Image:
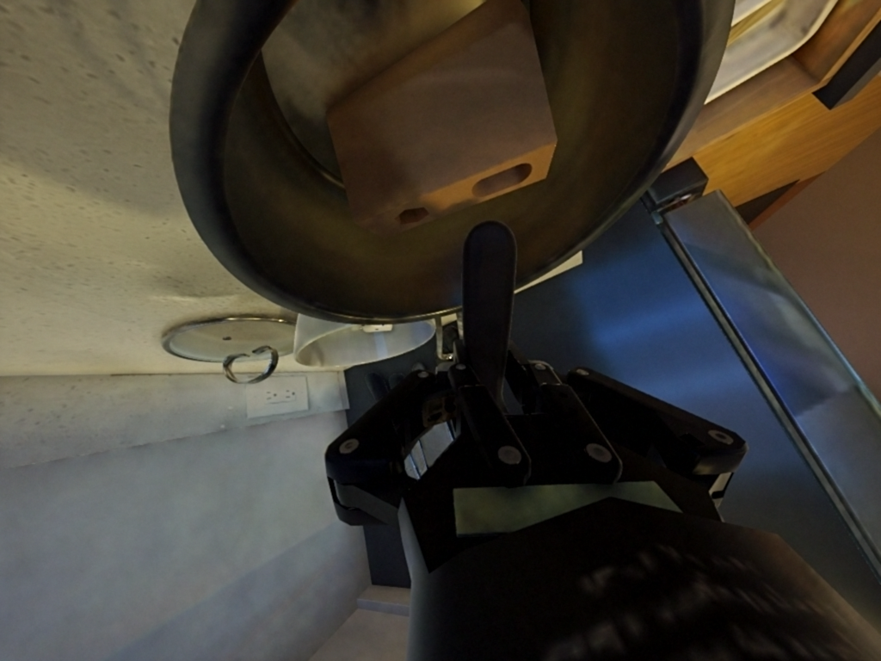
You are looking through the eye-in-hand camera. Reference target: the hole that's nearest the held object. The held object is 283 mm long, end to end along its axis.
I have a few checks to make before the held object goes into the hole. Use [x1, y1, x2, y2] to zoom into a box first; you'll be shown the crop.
[360, 80, 710, 430]
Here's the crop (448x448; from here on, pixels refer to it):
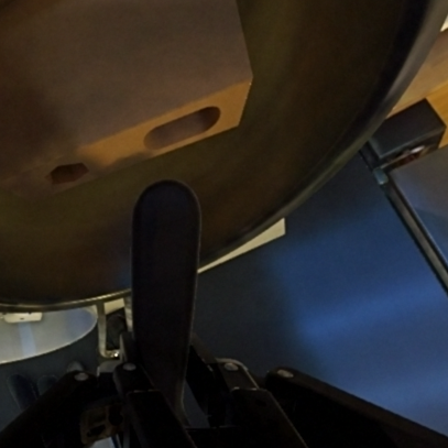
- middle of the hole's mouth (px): [180, 130]
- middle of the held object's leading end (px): [167, 178]
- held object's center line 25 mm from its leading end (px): [164, 240]
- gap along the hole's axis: 16.0 mm
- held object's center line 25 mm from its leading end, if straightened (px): [181, 237]
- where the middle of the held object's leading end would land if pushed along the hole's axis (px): [157, 140]

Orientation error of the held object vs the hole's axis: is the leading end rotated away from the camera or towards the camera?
towards

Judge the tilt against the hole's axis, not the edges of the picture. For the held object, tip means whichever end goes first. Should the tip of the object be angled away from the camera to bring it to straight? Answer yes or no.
yes

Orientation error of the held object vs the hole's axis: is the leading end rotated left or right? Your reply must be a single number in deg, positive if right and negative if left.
17

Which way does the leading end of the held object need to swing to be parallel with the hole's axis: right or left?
left
